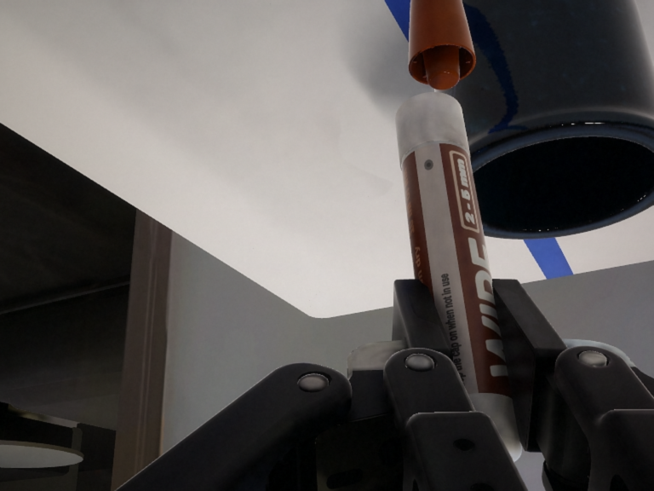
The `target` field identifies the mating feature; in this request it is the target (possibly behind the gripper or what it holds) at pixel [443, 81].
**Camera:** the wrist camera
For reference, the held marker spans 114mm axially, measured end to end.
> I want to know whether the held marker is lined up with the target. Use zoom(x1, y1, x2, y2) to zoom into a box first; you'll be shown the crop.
zoom(350, 40, 570, 260)
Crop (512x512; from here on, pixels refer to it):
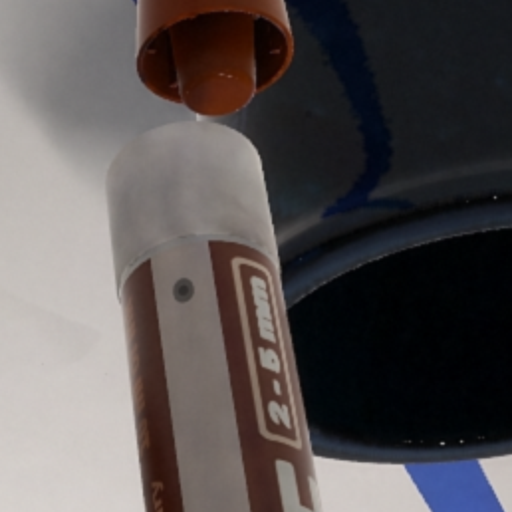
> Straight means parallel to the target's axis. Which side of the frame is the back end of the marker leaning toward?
Right
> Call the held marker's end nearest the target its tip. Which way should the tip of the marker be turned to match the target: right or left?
Right
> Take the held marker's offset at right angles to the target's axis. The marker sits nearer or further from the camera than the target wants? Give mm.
Nearer, 2.7 mm.
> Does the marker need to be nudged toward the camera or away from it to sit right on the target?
Away from it
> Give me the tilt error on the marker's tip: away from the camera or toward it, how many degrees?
Away from the camera, 8°
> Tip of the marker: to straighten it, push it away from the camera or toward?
Toward
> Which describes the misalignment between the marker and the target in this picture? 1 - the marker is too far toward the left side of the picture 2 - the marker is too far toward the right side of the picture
1
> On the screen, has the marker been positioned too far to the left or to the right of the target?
It has been positioned too far to the left.
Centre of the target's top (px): (218, 97)
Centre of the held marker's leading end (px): (182, 175)
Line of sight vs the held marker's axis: 48°
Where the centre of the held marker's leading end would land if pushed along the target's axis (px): (174, 89)
